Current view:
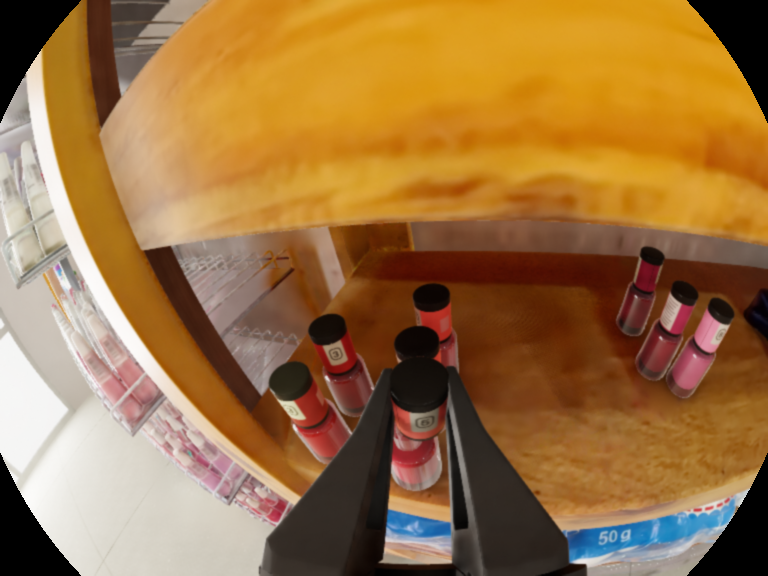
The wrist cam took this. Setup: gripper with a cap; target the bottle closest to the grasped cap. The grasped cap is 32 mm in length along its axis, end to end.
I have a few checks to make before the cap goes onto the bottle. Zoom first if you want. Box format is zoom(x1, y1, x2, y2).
zoom(370, 350, 480, 460)
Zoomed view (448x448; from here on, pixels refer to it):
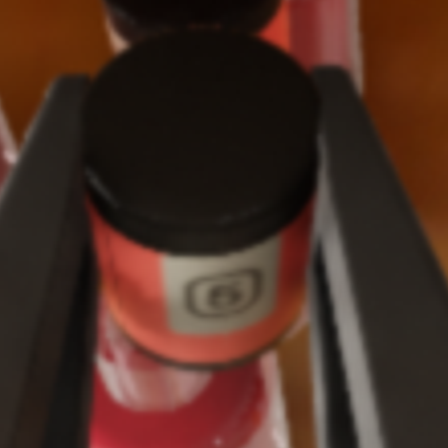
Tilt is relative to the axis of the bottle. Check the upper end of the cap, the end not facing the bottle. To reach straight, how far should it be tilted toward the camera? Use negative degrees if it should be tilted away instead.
-4°
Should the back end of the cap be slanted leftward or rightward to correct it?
It should be slanted leftward.
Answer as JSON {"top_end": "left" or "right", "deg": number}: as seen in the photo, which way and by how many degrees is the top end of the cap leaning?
{"top_end": "right", "deg": 3}
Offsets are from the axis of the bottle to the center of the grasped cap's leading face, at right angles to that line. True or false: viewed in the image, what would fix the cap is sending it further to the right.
False
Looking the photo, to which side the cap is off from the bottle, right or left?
Right
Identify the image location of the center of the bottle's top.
(144, 319)
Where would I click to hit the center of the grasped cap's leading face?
(206, 282)
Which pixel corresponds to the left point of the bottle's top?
(86, 331)
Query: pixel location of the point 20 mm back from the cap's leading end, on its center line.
(202, 187)
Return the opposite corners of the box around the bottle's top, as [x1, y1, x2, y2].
[85, 270, 204, 371]
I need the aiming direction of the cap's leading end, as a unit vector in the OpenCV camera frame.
[0.12, 0.80, 0.59]
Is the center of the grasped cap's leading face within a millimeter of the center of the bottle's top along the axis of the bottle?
No
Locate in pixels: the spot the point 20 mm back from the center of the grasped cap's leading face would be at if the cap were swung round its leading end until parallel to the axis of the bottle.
(187, 177)
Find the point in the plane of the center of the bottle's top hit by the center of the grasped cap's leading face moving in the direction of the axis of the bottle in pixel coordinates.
(209, 300)
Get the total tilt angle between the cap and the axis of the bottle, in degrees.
6
